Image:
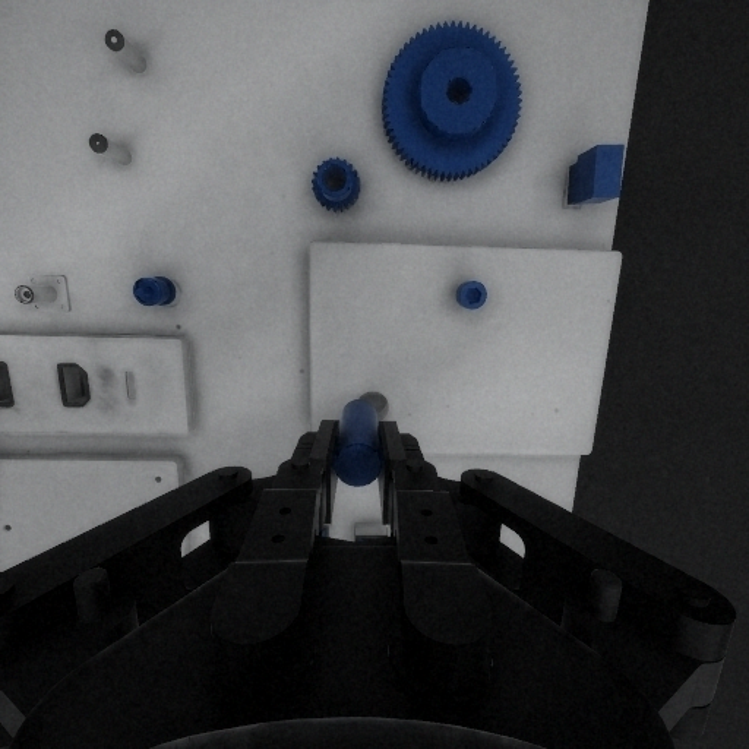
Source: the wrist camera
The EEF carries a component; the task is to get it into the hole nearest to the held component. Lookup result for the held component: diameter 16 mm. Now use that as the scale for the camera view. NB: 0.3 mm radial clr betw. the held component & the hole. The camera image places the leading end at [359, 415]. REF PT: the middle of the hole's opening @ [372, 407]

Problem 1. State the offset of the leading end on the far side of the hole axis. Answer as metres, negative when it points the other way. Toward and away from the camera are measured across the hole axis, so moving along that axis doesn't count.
-0.0035
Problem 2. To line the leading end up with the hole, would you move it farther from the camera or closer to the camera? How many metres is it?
0.0035 m farther
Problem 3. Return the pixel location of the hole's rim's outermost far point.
[373, 423]
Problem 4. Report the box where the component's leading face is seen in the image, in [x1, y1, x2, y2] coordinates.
[341, 398, 376, 431]
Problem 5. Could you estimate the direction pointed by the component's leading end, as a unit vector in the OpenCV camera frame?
[-0.03, -0.24, 0.97]
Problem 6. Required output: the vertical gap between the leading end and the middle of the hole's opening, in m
0.0222
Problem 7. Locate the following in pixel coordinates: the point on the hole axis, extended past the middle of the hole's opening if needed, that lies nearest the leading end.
[374, 422]
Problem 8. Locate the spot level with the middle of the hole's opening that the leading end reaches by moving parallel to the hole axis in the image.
[359, 401]
